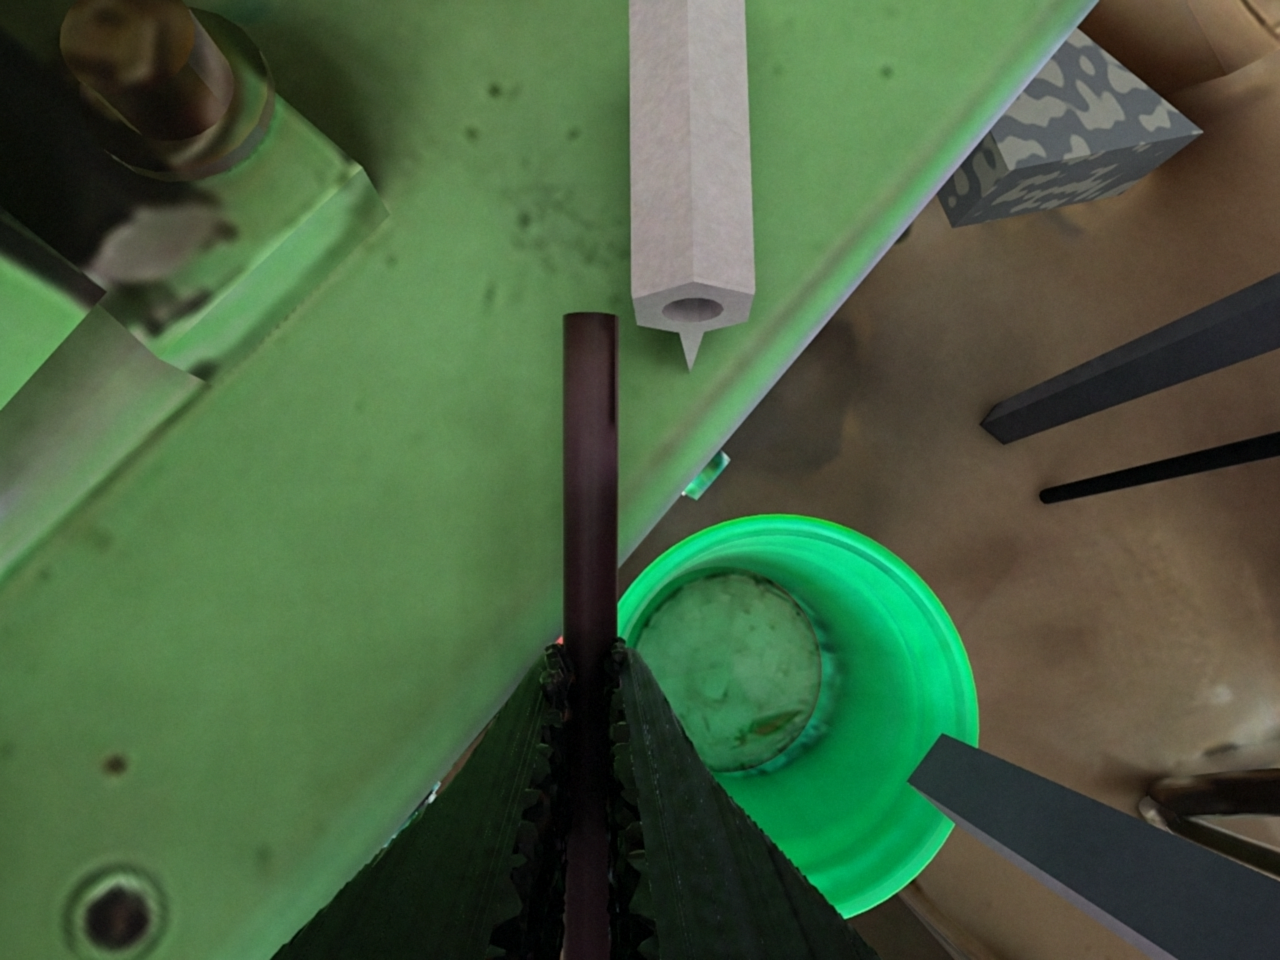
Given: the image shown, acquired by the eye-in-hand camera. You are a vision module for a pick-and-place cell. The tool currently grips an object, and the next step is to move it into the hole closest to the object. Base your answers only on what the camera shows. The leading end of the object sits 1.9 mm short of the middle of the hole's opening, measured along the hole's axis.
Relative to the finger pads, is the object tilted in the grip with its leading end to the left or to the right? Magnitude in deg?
0 degrees
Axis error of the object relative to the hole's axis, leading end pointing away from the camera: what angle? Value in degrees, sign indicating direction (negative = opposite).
-12
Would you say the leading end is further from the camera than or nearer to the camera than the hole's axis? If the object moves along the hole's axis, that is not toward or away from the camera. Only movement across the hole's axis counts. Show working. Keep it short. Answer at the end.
Leading end at (590, 316), hole at (692, 310)
Gap along the axis ≈ 1.9 mm
Pushed straight in, it lands at (590, 303)
Its miss has a component of 8.5 px nearer to the camera
Scale that way ≈ 2.97 px/mm
Offset = 8.5 / 2.97 = 2.9 mm
So: Nearer
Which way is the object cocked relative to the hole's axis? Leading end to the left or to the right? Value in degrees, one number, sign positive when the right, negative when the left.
1
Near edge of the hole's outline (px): (694, 297)
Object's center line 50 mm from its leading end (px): (589, 682)
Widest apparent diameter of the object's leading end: 57 px
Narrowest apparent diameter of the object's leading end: 10 px
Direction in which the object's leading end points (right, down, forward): [0.01, -1.00, -0.06]
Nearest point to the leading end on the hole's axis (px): (692, 323)
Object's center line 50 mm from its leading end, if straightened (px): (589, 704)
